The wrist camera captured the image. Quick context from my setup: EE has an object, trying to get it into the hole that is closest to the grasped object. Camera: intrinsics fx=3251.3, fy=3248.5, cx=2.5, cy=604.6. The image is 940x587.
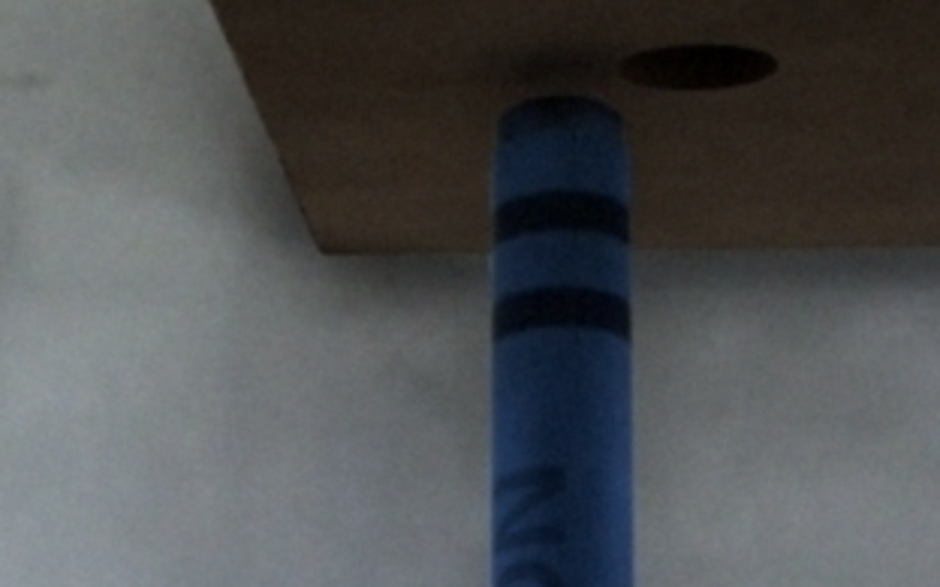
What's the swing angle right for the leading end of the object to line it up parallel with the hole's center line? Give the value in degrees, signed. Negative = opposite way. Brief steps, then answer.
Leading end at (559, 118)
20 mm back along its center line: (561, 445)
If it were straight, that would be at (555, 460)
The difference has a component of 6.4 px right
At about 17.98 px/mm, that's 6.4 / 17.98 = 0.4 mm
Its rear end leans asin(0.4 / 20) = 1° that way, so its leading end points left
So: +1
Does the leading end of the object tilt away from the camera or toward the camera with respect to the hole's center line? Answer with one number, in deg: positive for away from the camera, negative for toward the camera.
+10
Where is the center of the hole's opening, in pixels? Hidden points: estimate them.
(696, 67)
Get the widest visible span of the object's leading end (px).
130 px
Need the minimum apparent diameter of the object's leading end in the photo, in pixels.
55 px
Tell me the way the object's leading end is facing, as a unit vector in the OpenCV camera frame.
[0.04, -0.96, 0.29]
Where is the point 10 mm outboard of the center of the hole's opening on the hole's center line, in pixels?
(695, 238)
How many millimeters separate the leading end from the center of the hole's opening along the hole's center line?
2.8 mm
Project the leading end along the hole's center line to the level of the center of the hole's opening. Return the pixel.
(560, 71)
